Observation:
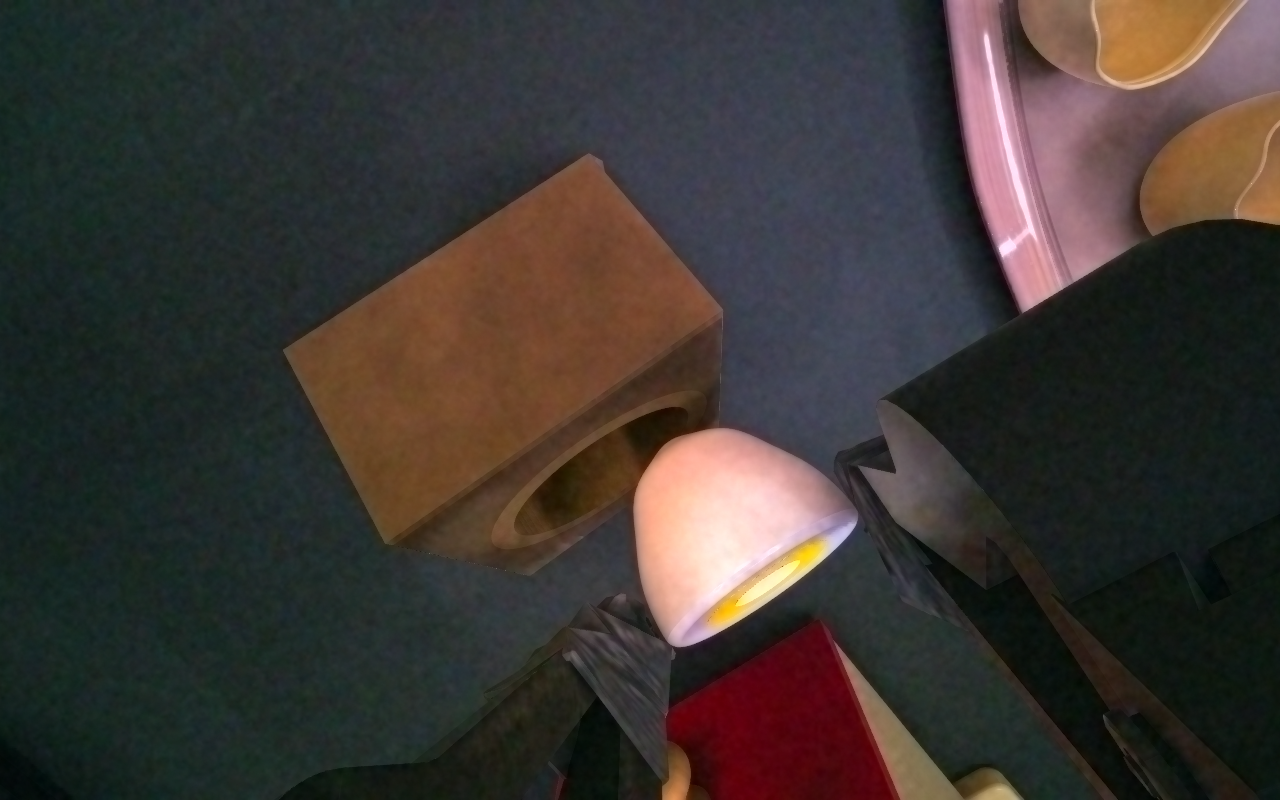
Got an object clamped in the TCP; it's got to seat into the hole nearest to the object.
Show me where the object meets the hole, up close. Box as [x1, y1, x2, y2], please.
[320, 220, 870, 770]
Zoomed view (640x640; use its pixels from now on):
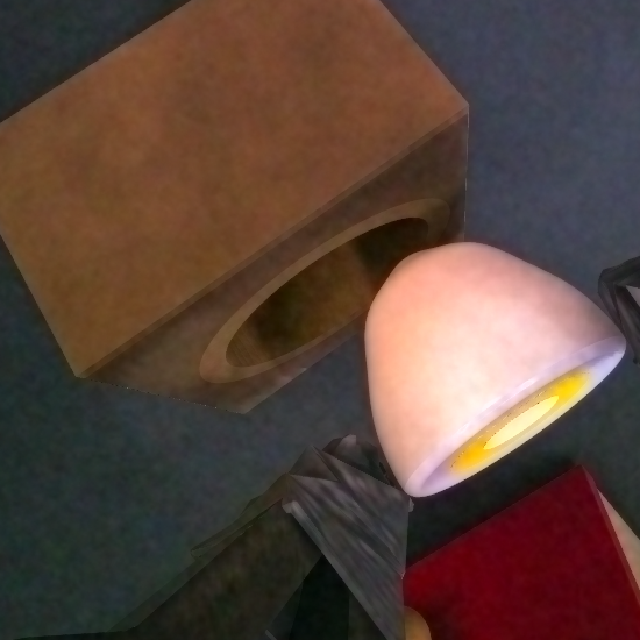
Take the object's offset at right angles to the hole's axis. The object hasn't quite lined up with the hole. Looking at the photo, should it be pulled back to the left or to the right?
It should be pulled back to the left.
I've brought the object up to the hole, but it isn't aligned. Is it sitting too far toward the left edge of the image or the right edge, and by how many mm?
The right edge, 14 mm
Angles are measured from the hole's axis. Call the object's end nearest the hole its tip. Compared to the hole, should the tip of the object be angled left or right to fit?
Left.
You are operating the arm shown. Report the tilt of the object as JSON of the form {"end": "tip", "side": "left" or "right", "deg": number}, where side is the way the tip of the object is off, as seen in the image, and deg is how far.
{"end": "tip", "side": "right", "deg": 2.1}
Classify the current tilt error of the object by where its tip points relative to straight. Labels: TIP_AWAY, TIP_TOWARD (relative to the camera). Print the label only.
TIP_AWAY
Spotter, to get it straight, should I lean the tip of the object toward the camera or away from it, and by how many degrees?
Toward the camera, 8.6°
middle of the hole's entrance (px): (331, 295)
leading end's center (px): (406, 260)
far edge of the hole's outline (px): (352, 314)
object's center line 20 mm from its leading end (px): (476, 359)
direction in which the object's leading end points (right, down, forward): [-0.51, -0.73, 0.46]
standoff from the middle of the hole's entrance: 3 mm
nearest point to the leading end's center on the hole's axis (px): (341, 309)
